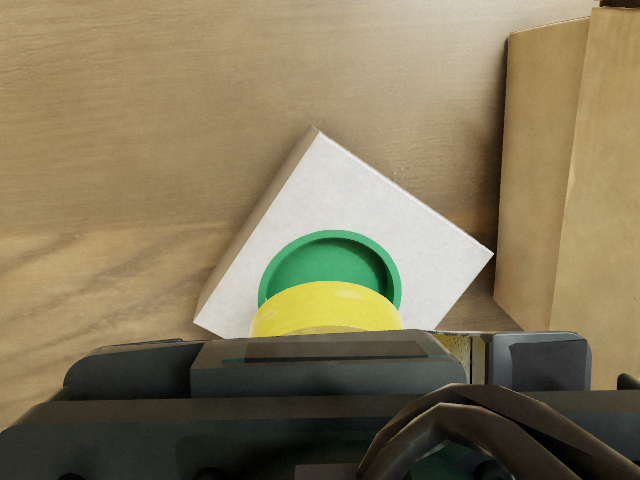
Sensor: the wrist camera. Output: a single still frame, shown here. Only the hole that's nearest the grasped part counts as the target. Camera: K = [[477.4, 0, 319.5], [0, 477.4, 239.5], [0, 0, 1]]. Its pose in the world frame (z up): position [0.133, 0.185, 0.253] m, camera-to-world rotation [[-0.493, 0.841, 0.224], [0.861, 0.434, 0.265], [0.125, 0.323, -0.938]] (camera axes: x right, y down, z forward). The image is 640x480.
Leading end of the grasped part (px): (326, 334)
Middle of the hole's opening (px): (331, 298)
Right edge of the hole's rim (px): (392, 278)
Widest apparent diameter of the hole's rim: 129 px
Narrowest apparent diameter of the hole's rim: 115 px
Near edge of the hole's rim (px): (313, 239)
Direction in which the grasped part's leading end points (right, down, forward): [-0.02, -0.63, 0.77]
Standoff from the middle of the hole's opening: 34.5 mm
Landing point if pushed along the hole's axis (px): (315, 293)

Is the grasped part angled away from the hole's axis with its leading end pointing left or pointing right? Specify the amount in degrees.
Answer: Right, 11°

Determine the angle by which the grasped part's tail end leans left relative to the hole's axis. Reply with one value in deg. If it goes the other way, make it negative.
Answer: 11

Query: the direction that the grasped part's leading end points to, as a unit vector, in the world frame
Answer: [-0.35, -0.09, -0.93]

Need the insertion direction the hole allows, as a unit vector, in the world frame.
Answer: [0.00, 0.00, -1.00]

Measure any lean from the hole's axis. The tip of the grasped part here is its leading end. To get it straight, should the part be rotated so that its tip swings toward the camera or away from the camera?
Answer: Away from the camera

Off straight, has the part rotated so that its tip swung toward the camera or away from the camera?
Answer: Toward the camera

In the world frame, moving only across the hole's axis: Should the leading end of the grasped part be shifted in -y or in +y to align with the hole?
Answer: +y

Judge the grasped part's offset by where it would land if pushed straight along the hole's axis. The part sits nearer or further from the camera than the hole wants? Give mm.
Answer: Nearer, 4.1 mm.

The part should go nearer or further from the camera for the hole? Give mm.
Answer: Further, 4.1 mm.
